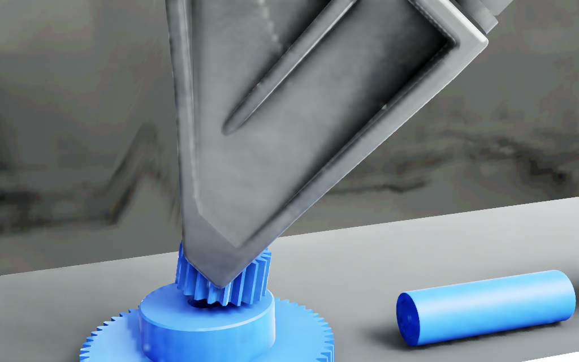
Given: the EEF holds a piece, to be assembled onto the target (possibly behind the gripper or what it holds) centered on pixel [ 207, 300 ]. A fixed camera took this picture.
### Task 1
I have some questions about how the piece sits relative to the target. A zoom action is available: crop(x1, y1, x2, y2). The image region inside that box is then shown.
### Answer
crop(50, 32, 380, 362)
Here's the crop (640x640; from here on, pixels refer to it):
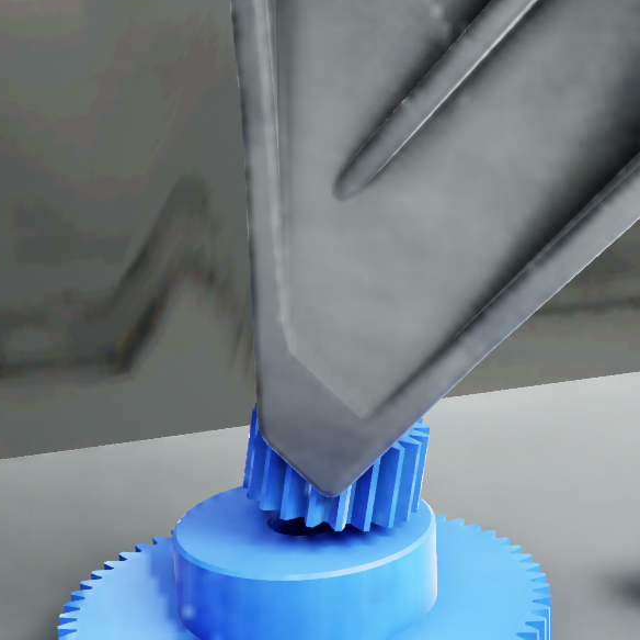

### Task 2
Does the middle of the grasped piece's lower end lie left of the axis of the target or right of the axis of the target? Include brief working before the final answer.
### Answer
Bottom at (331, 493), target at (305, 520)
Gap along the axis ≈ 3.9 mm
Pushed straight on, it lands at (332, 522)
Its miss has a component of 27.6 px right
Scale that way ≈ 7.85 px/mm
Offset = 27.6 / 7.85 = 3.5 mm
So: right

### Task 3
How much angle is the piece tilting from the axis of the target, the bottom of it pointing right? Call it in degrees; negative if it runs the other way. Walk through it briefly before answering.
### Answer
Bottom at (331, 493)
10 mm back along its center line: (342, 420)
If it were straight, that would be at (328, 418)
The difference has a component of 13.9 px right
At about 8.0 px/mm, that's 13.9 / 8.0 = 1.7 mm
Its tail end leans asin(1.7 / 10) = 10° that way, so its bottom points left
So: -10

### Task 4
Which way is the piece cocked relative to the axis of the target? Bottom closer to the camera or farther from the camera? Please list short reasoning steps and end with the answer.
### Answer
If it were straight, the piece would be seen about 69° from end-on
It's seen about 68° from end-on
Its tail end leans 69 - 68 = 1° closer to the camera, so its bottom points farther from the camera
So: farther

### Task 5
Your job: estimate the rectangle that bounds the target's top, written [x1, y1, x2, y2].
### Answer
[171, 473, 434, 576]

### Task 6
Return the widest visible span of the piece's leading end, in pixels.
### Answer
176

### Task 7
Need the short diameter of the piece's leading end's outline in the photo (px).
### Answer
68

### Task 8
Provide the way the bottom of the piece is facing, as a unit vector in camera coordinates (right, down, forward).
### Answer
[-0.16, 0.96, 0.23]
